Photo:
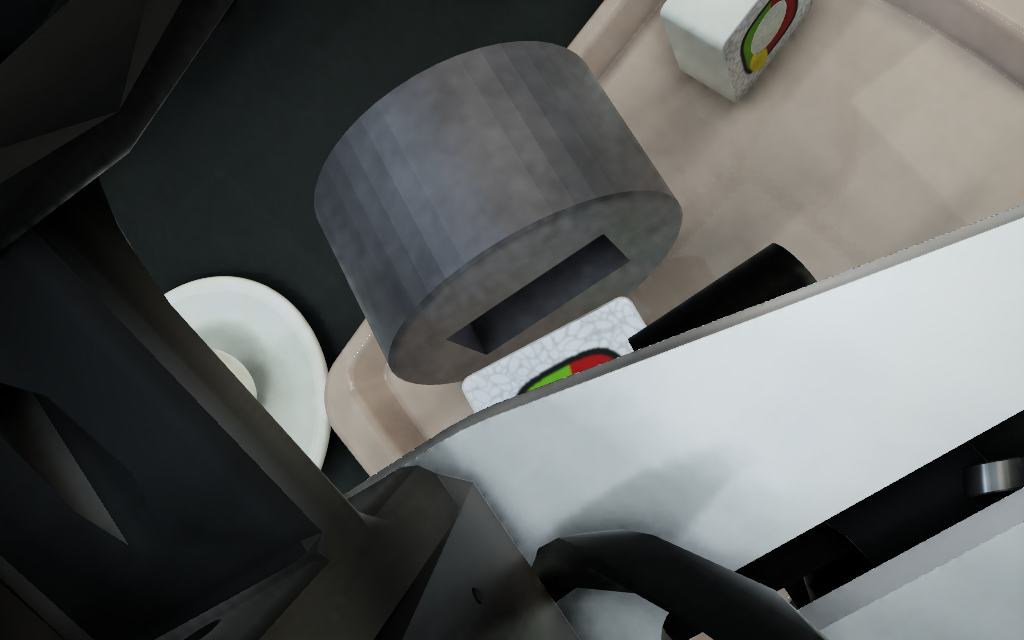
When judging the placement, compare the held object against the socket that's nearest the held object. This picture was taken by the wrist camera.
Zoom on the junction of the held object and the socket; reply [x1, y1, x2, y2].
[380, 100, 750, 470]
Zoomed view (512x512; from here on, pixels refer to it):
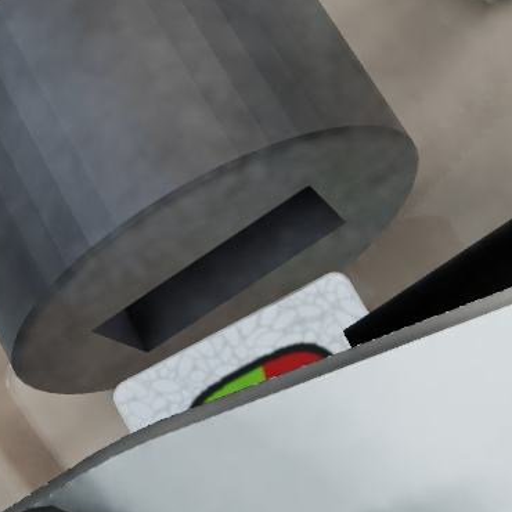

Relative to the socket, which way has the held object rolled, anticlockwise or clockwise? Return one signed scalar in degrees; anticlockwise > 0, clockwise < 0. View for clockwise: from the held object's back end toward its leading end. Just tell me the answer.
-16

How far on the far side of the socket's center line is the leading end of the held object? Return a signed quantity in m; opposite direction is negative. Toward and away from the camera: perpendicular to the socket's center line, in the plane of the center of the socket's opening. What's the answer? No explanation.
0.000

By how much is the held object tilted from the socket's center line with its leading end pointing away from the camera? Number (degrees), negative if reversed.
-1

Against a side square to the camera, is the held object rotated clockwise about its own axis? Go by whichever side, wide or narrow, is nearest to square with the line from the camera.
yes
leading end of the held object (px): (229, 346)
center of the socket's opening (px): (222, 275)
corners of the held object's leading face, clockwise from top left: (108, 388), (338, 264), (338, 309), (131, 421)
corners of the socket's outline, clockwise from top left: (90, 331), (309, 184), (346, 222), (147, 352)
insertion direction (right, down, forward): [-0.46, -0.82, 0.34]
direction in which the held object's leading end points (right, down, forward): [-0.46, -0.83, 0.32]
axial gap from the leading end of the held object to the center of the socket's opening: 0.010 m
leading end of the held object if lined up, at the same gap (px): (255, 332)
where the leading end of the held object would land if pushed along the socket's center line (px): (197, 289)
